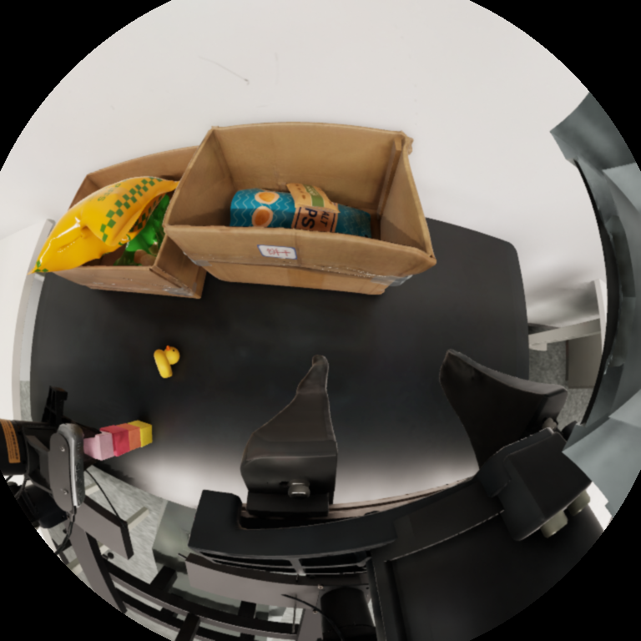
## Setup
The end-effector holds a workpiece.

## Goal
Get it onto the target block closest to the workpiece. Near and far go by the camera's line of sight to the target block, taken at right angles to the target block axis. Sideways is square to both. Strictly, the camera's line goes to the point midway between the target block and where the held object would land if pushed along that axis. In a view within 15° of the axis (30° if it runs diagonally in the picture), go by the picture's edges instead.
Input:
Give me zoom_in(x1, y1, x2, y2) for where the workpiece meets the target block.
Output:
zoom_in(60, 400, 160, 500)
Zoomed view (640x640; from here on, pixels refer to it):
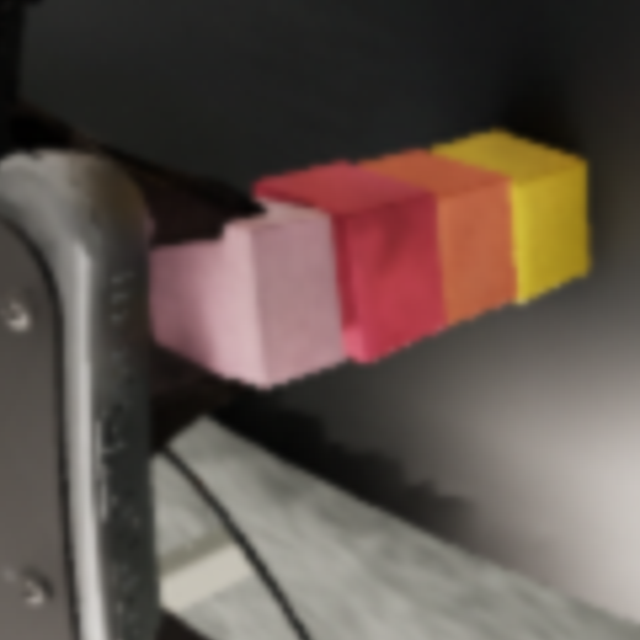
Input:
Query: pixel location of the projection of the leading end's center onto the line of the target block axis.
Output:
(284, 279)
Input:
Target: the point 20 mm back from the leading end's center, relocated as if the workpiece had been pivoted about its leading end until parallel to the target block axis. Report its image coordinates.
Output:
(226, 293)
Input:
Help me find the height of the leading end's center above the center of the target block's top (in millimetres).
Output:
8 mm
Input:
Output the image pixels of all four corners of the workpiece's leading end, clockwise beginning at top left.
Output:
(224, 190), (332, 212), (347, 361), (238, 335)
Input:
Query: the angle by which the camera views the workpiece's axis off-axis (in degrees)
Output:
40 degrees
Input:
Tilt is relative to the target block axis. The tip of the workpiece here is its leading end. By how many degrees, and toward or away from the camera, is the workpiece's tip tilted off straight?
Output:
11 degrees, away from the camera.
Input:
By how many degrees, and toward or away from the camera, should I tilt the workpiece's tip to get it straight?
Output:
11 degrees, toward the camera.
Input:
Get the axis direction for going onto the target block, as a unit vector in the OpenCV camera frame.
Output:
[-0.06, 0.19, 0.98]
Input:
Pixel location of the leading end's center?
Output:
(283, 275)
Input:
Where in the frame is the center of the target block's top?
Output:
(305, 272)
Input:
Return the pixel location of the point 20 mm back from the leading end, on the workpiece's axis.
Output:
(235, 287)
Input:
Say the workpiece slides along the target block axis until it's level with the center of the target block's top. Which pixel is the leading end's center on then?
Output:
(305, 268)
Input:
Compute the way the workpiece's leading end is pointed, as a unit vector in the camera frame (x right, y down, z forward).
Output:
[-0.21, 0.29, 0.93]
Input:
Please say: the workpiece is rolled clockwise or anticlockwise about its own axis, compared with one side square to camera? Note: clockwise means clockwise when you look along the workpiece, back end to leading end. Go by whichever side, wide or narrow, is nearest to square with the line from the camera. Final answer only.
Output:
clockwise
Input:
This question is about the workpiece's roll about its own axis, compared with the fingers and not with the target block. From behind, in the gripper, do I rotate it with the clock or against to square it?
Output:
with
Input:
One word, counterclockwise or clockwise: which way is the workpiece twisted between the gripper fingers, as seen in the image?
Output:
counterclockwise
